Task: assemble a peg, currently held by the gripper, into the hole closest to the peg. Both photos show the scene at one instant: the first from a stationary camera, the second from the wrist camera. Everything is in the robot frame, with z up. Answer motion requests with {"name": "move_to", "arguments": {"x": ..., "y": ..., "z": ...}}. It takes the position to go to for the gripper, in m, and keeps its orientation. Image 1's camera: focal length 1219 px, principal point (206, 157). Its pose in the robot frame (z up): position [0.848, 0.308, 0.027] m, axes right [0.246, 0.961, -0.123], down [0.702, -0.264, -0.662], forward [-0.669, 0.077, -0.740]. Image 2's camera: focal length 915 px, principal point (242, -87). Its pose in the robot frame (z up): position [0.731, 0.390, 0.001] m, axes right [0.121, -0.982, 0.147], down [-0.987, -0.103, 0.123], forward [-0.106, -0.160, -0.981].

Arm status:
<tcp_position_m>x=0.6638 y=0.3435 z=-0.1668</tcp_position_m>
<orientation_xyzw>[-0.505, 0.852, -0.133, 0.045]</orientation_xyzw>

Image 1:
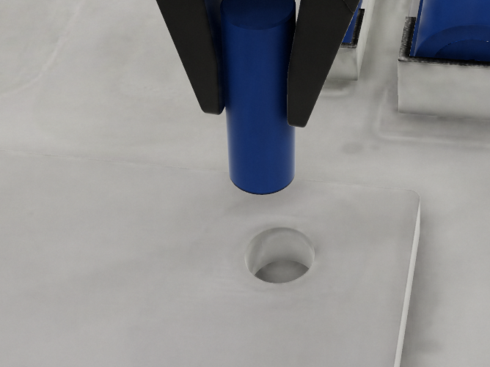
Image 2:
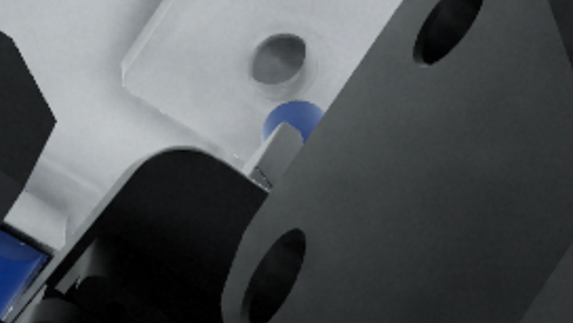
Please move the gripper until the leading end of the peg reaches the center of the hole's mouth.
{"name": "move_to", "arguments": {"x": 0.6723, "y": 0.3434, "z": -0.1880}}
